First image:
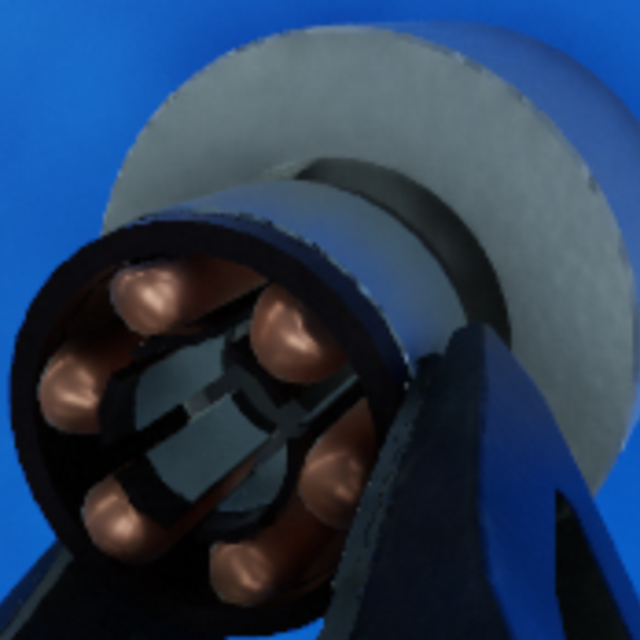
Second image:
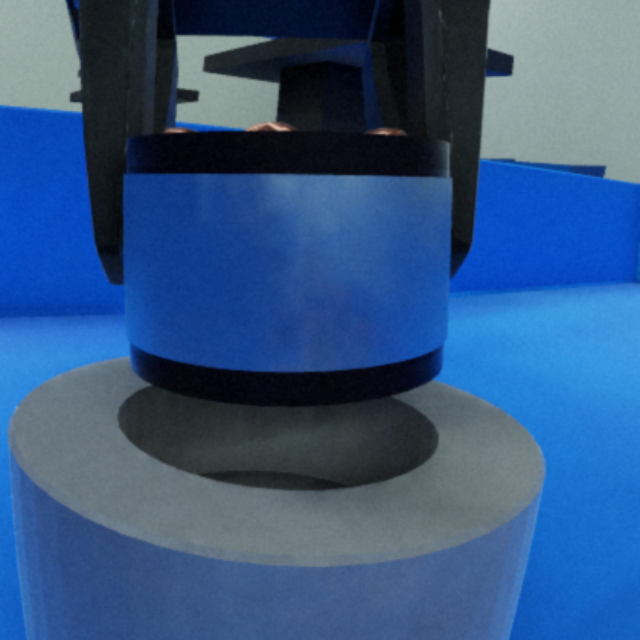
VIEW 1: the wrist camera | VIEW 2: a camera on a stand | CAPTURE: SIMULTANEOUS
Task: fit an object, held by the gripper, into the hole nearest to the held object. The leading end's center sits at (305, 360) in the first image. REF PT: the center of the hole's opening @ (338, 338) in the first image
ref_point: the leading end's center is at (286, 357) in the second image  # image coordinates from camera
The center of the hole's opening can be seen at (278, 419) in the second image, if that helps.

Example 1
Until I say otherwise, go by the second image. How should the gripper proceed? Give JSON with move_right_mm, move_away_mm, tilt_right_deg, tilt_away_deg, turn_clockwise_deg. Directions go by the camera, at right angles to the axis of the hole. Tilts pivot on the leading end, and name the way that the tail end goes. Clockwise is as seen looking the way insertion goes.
{"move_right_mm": -0.4, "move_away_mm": -0.1, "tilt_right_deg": 4, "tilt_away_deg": -1, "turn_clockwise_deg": 0}
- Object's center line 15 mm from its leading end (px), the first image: (242, 406)
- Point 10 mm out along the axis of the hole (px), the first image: (296, 365)
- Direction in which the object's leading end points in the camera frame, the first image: [0.35, -0.32, 0.88]
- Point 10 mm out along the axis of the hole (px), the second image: (285, 335)
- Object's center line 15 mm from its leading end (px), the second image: (287, 224)
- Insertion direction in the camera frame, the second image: [-0.09, 0.99, 0.08]
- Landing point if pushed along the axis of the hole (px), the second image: (282, 419)
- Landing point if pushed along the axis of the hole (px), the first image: (335, 340)
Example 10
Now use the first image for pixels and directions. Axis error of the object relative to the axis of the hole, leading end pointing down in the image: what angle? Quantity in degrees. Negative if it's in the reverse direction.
1
